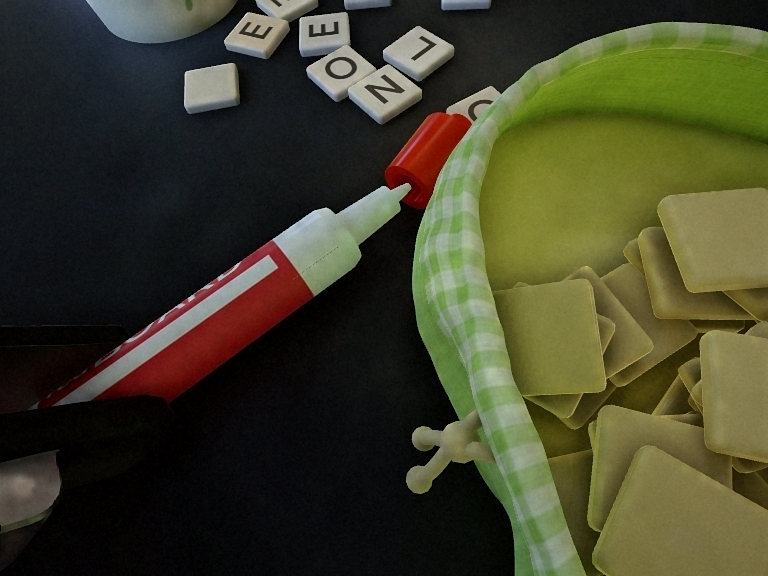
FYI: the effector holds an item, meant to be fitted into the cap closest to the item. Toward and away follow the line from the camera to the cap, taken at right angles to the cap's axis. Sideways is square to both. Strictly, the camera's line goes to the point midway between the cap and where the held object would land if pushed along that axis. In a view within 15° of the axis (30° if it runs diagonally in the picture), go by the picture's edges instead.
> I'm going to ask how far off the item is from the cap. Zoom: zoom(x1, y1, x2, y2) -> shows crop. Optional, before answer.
zoom(270, 100, 460, 290)
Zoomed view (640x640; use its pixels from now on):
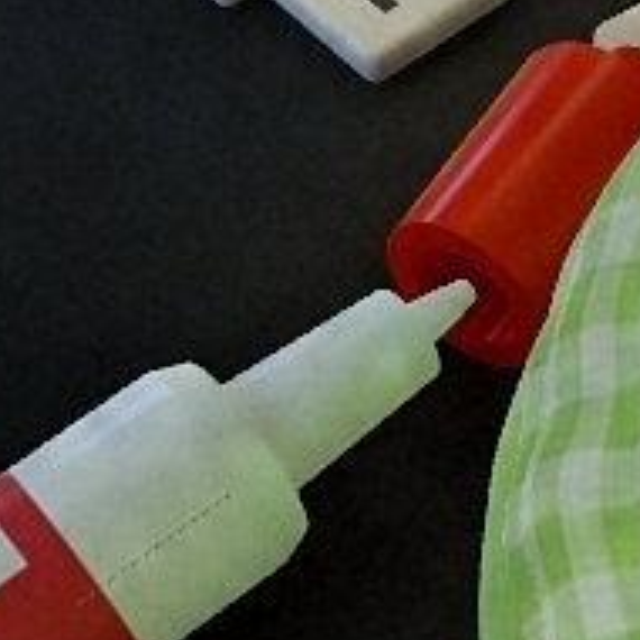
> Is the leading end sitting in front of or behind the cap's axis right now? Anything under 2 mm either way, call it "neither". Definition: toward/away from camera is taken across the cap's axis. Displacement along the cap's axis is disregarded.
in front
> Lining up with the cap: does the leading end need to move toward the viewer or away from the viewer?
away
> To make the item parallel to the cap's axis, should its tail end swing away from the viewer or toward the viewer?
toward
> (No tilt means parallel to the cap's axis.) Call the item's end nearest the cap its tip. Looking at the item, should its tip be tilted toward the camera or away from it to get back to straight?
away
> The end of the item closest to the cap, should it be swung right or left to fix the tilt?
It should be swung left.
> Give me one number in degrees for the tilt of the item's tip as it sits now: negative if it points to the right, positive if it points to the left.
-13°
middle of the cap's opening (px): [463, 297]
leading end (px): [470, 288]
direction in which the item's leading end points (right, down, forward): [0.79, -0.59, 0.18]
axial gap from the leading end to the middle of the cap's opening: 0.0030 m
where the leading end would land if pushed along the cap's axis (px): [491, 263]
